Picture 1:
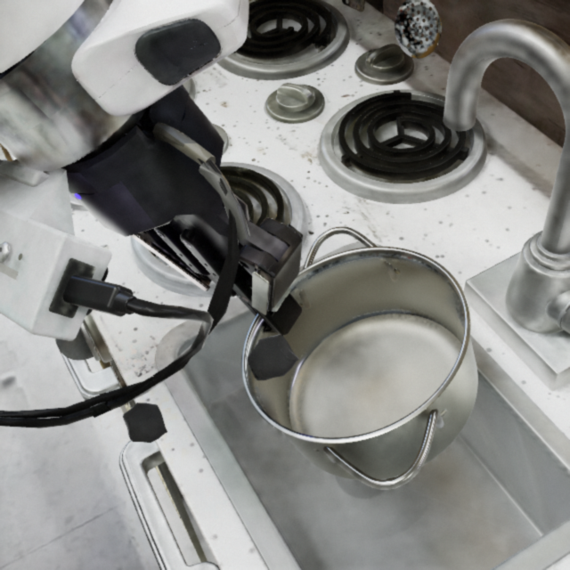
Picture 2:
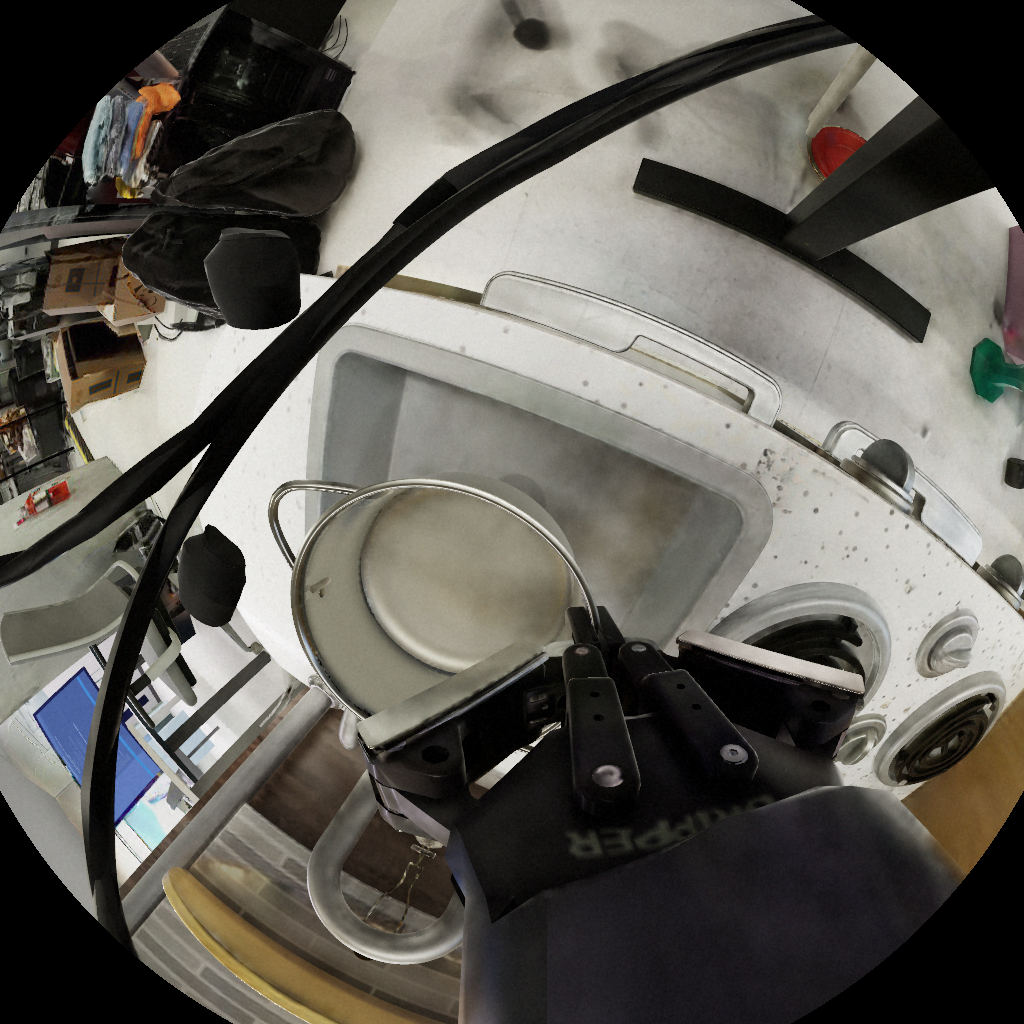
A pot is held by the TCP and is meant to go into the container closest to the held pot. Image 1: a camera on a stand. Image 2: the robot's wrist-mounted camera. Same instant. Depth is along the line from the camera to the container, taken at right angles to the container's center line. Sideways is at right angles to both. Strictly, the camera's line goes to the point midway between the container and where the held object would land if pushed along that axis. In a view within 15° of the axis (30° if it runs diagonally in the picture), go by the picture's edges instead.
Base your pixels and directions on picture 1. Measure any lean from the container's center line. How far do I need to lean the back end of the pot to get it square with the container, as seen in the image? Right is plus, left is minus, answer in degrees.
16°

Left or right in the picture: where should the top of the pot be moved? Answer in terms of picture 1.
Right

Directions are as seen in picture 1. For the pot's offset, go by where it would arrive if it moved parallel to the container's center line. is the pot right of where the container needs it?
yes

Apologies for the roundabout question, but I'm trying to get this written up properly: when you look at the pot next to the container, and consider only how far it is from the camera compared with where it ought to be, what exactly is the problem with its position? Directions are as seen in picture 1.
It's too far from the camera
